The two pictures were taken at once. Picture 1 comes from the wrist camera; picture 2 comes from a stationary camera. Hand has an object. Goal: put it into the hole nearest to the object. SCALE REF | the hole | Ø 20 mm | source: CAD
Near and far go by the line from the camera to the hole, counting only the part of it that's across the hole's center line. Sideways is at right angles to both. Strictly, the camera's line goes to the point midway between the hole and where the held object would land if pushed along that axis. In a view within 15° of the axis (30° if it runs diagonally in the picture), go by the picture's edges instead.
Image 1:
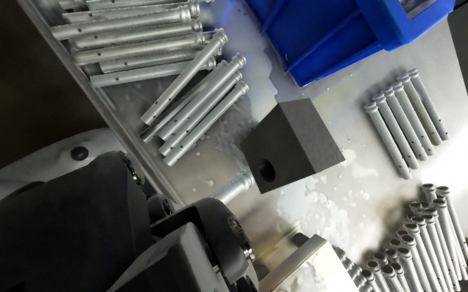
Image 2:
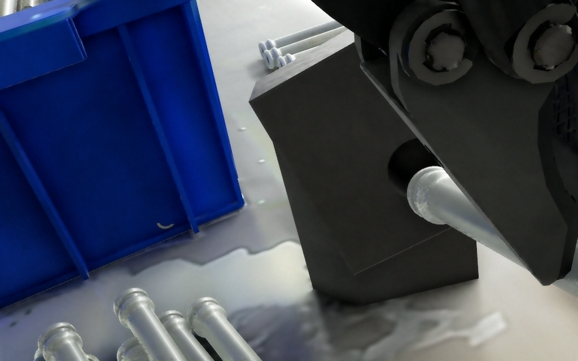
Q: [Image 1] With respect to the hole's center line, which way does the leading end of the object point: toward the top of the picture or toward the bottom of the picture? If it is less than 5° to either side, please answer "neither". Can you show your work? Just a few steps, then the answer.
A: Leading end at x=247, y=177
20 mm back along its center line: x=228, y=191
If it were straight, that would be at x=224, y=185
The difference has a component of 6.4 px toward the bottom of the picture
At about 1.44 px/mm, that's 6.4 / 1.44 = 4.4 mm
Its tail end leans asin(4.4 / 20) = 13° that way, so its leading end points toward the top of the picture
=> Up
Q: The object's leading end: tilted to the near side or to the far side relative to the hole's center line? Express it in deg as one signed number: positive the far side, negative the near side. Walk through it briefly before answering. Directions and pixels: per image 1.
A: Leading end at x=247, y=177
20 mm back along its center line: x=228, y=191
If it were straight, that would be at x=224, y=185
The difference has a component of 1.2 px to the near side
At about 0.55 px/mm, that's 1.2 / 0.55 = 2.2 mm
Its tail end leans asin(2.2 / 20) = 6° that way, so its leading end points to the far side
=> 6
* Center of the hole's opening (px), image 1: x=266, y=170
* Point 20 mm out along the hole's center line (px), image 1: x=246, y=178
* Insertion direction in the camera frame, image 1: [0.85, -0.23, 0.48]
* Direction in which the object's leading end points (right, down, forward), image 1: [0.70, -0.39, 0.60]
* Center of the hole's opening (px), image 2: x=420, y=169
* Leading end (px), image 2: x=430, y=191
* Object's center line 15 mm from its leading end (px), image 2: x=452, y=201
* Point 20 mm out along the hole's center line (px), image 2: x=433, y=192
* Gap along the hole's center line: 18.8 mm
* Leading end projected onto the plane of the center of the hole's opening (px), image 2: x=418, y=169
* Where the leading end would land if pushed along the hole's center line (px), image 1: x=266, y=170
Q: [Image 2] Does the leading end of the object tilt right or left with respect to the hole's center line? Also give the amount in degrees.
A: 14° left
